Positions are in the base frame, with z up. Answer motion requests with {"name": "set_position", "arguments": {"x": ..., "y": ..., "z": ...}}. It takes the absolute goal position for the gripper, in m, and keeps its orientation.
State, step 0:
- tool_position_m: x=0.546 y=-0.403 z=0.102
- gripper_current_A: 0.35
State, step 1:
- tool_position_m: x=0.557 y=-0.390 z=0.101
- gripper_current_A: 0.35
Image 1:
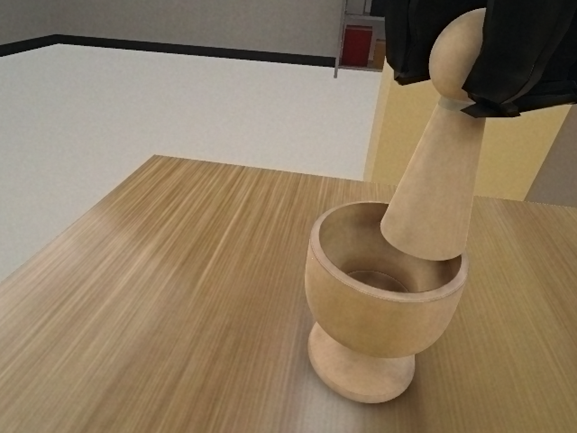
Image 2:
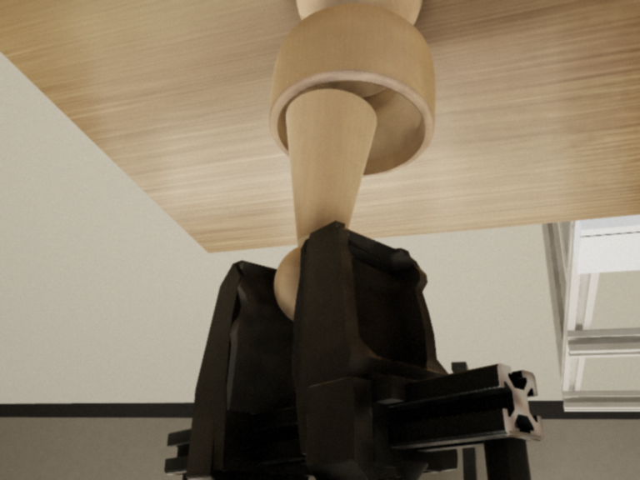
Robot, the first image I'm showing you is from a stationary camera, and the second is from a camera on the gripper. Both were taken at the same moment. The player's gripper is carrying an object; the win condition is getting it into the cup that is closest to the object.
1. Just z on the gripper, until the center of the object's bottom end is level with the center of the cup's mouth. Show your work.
Now at x=0.557 y=-0.390 z=0.101
Move by x=0.000 y=0.000 z=-0.003
x: 0.557 + 0.000 = 0.557
y: -0.390 + 0.000 = -0.390
z: 0.101 - 0.003 = 0.098
=> {"name": "set_position", "arguments": {"x": 0.557, "y": -0.390, "z": 0.098}}
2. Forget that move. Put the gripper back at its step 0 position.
{"name": "set_position", "arguments": {"x": 0.546, "y": -0.403, "z": 0.102}}
